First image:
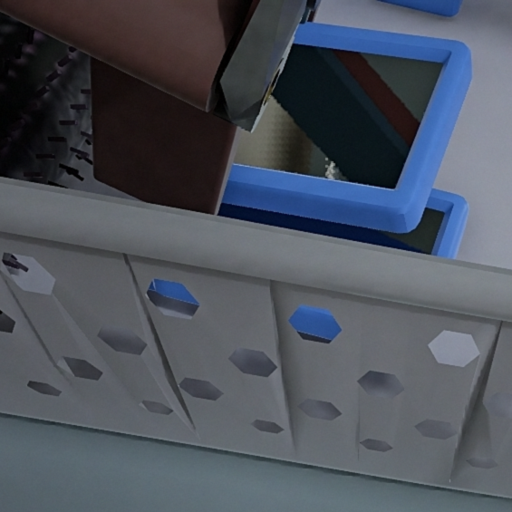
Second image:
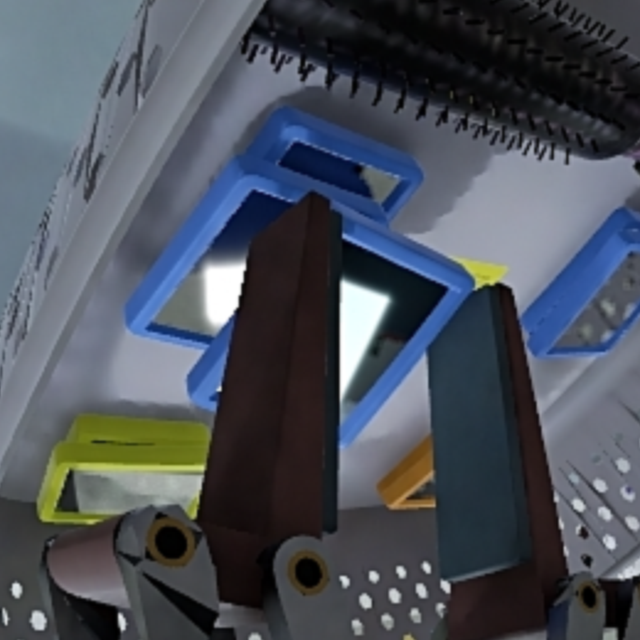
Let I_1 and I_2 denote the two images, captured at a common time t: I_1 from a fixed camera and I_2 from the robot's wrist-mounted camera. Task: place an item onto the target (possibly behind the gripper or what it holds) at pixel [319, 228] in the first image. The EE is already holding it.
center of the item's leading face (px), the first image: (313, 128)
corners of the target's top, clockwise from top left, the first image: (231, 133), (474, 198), (424, 341), (141, 262)
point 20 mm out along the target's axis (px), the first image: (322, 144)
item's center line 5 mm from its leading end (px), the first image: (307, 109)
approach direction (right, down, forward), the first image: [-0.14, 0.63, 0.76]
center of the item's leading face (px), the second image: (327, 327)
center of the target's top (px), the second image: (259, 282)
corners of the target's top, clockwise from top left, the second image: (249, 169), (397, 223), (267, 365), (121, 334)
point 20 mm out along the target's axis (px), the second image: (285, 351)
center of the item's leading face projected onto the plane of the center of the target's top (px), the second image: (304, 277)
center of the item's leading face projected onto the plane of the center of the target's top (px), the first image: (311, 191)

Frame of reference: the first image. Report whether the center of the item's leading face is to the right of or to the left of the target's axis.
left

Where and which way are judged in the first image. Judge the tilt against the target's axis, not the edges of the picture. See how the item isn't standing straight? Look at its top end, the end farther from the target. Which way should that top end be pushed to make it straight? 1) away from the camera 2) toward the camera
1

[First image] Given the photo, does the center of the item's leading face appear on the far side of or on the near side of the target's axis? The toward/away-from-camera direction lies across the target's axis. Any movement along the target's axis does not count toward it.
far side

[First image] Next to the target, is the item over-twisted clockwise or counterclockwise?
clockwise

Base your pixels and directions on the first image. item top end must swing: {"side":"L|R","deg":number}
{"side":"R","deg":13}
